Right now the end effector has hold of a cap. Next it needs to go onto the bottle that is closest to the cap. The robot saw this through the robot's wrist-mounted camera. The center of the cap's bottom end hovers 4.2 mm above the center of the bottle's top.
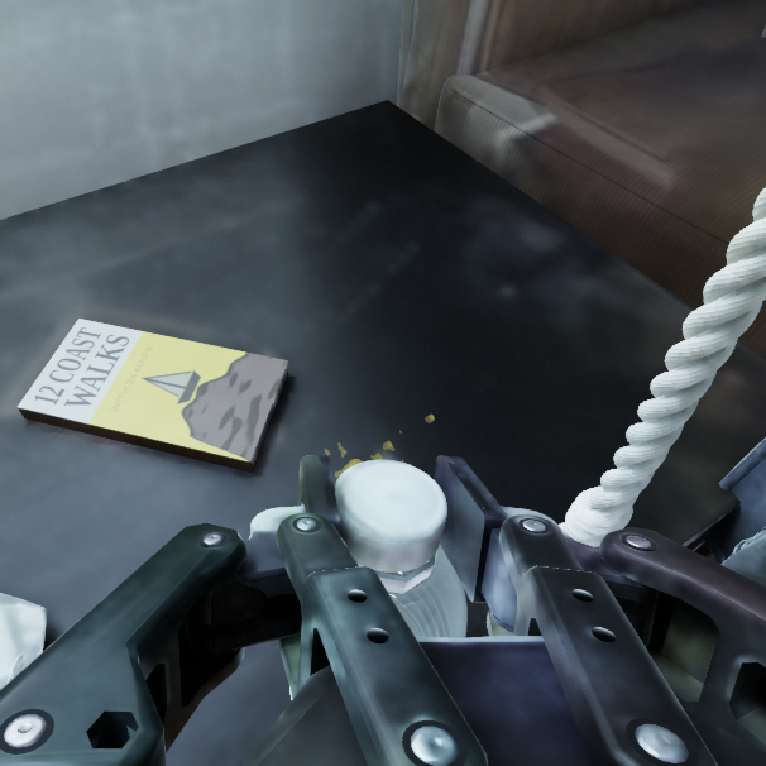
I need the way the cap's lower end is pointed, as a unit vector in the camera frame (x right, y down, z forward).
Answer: [-0.03, 0.81, 0.59]

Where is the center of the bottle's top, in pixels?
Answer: [393, 538]

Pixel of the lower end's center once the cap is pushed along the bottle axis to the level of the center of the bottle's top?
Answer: [382, 534]

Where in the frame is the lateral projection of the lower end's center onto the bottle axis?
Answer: [395, 532]

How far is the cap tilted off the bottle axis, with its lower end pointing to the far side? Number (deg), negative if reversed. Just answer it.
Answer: -15.4

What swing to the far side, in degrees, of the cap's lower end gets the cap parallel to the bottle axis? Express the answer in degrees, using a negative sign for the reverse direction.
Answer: 15.4

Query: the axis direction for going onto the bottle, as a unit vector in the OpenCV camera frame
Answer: [0.01, 0.62, 0.78]

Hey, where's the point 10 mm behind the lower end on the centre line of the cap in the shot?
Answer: [388, 500]

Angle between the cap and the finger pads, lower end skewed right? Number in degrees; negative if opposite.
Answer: 1.2

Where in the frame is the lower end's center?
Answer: [384, 527]

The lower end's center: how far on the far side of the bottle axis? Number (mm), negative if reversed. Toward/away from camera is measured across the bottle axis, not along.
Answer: 0.4
